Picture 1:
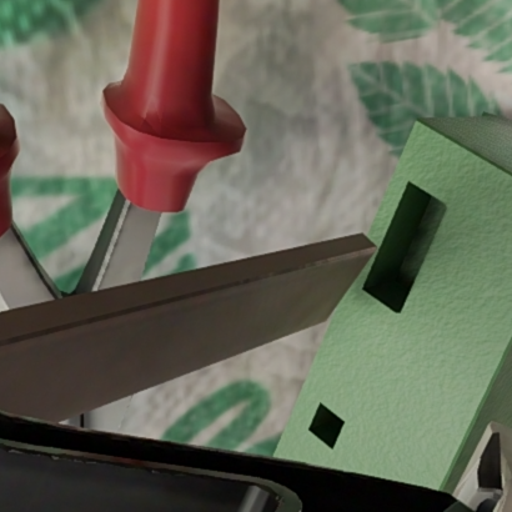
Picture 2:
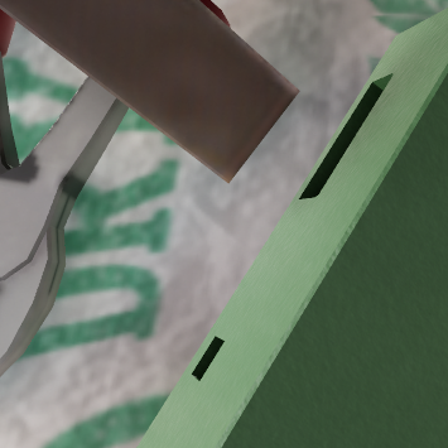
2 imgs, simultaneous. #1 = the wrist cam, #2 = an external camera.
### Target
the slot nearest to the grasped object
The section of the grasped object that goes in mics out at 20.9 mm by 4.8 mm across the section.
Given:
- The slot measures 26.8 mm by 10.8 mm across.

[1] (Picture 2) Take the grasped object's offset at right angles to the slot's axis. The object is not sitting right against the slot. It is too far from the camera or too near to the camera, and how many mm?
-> Too far from the camera, by 1.8 mm.
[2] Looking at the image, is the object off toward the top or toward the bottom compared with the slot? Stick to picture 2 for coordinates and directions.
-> It's off toward the bottom of the image.
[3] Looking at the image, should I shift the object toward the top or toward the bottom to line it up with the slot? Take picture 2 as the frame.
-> Shift it toward the top of the image.
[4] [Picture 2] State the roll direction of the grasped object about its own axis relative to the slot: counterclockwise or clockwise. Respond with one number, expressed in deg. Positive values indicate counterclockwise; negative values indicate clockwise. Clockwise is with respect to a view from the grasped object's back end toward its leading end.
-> -11
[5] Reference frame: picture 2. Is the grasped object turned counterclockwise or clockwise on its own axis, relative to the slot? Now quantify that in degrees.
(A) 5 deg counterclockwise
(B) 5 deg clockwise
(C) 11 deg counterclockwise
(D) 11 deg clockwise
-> D
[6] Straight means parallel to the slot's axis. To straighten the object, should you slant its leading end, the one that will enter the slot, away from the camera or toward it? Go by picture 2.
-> toward
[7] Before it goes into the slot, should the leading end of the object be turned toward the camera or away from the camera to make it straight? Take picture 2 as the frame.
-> toward
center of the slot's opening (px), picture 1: [403, 248]
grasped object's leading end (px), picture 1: [344, 277]
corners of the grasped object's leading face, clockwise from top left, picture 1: [363, 232], [379, 247], [326, 322], [310, 307]
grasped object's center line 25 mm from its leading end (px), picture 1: [281, 297]
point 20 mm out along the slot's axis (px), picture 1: [350, 259]
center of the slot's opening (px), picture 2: [346, 136]
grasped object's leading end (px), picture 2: [263, 137]
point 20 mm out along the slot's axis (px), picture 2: [254, 69]
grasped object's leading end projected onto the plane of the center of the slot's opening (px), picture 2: [316, 174]
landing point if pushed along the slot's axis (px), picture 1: [375, 270]
